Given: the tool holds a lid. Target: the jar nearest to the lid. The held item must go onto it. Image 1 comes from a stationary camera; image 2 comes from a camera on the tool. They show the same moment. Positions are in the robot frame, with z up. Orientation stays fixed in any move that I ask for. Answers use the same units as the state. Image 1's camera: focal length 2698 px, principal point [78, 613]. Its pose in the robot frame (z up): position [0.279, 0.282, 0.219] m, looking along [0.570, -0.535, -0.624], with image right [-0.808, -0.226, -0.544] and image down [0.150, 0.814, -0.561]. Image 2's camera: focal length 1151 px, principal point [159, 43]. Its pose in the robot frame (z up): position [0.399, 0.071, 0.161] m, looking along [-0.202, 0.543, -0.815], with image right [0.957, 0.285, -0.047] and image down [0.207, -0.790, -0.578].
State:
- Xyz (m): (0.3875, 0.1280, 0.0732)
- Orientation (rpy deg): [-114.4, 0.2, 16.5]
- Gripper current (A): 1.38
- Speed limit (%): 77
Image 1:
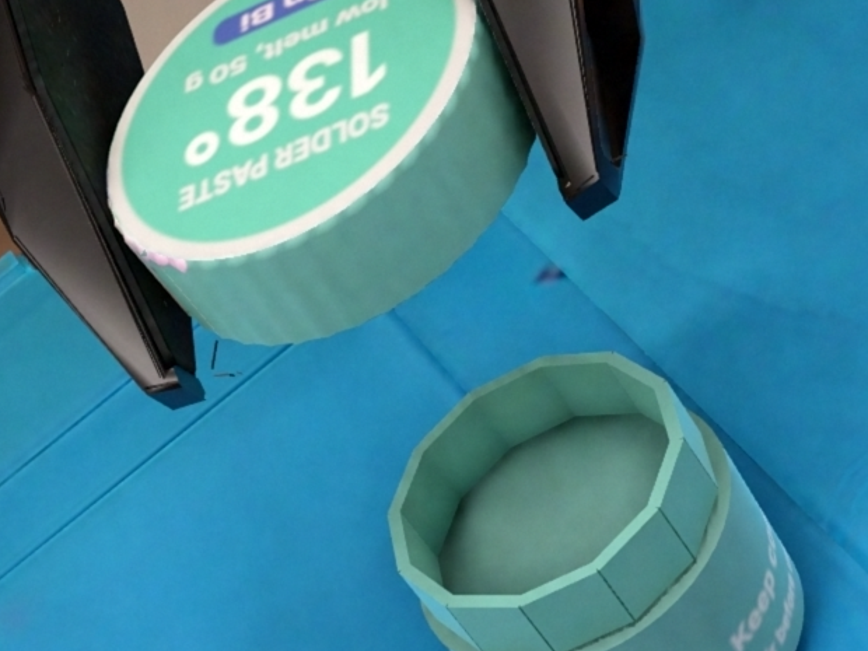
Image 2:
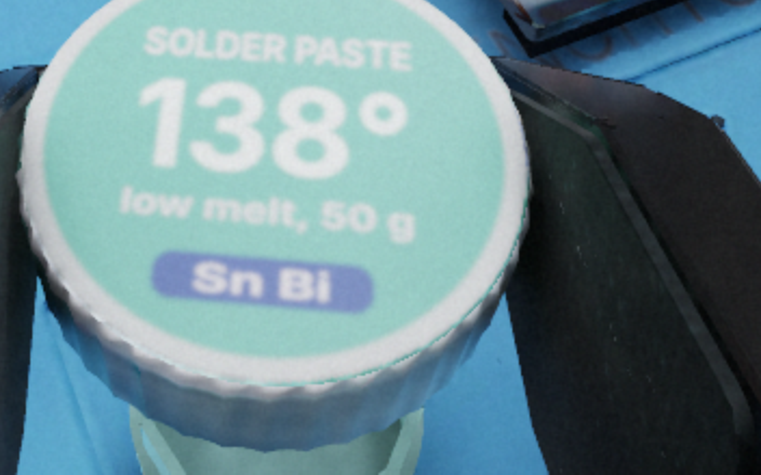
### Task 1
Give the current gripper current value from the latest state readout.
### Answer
1.38 A
